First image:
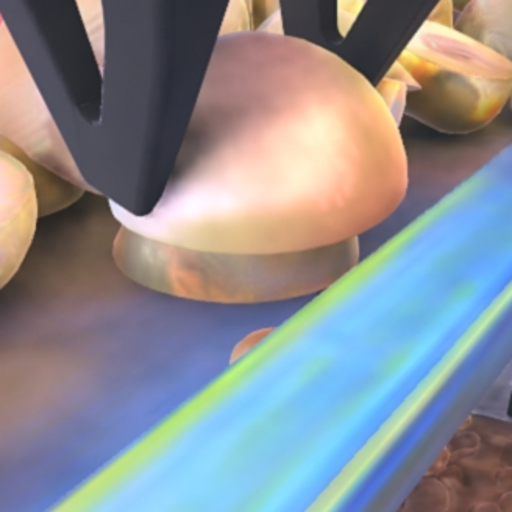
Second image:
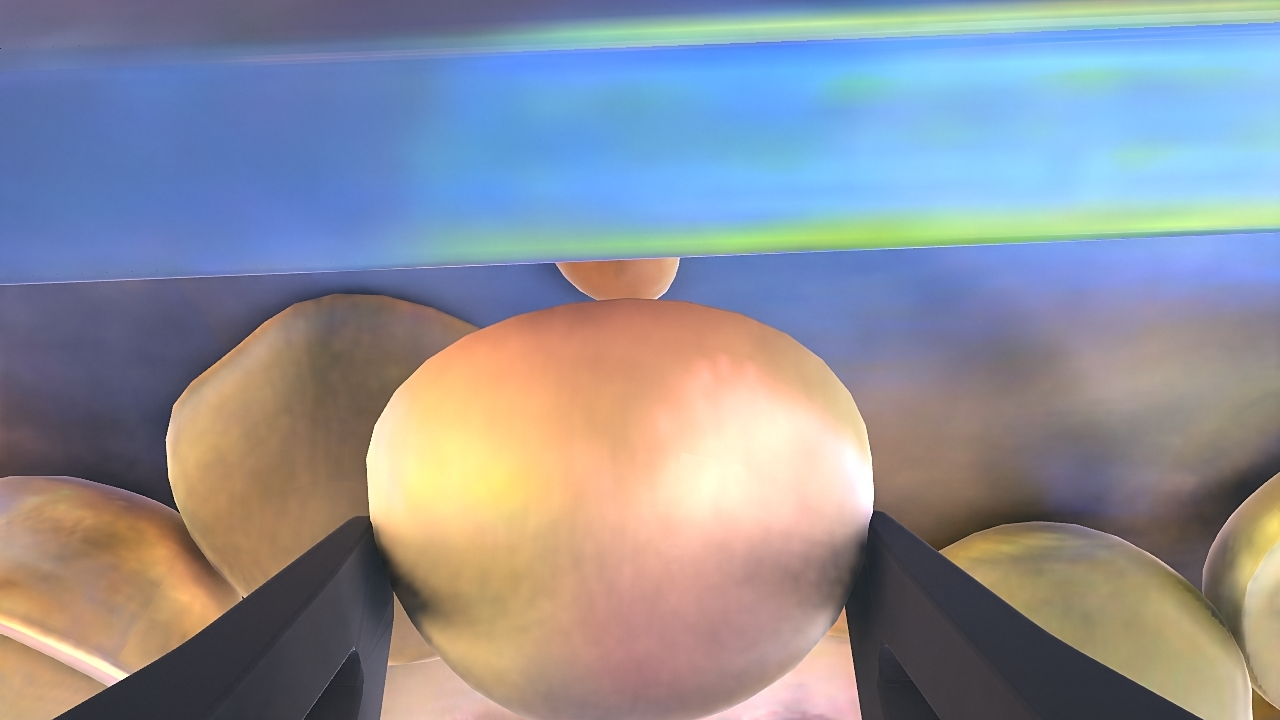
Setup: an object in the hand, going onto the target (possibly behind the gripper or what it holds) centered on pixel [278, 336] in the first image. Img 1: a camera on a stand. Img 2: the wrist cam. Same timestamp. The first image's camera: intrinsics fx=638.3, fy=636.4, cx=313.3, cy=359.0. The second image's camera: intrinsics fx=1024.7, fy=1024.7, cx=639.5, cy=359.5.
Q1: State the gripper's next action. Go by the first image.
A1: It's lined up and straight, so push it straight on.
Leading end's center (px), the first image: (259, 184)
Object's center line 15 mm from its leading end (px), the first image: (253, 103)
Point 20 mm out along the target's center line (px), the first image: (272, 260)
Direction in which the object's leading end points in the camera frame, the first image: [0.02, 0.78, 0.63]
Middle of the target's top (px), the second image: (613, 273)
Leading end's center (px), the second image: (623, 485)
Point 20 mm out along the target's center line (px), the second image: (617, 374)
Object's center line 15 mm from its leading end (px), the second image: (626, 600)
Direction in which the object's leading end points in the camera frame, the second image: [-0.03, -0.69, 0.72]
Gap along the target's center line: 36.3 mm
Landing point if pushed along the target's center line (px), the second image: (615, 281)
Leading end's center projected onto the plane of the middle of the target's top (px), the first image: (272, 334)
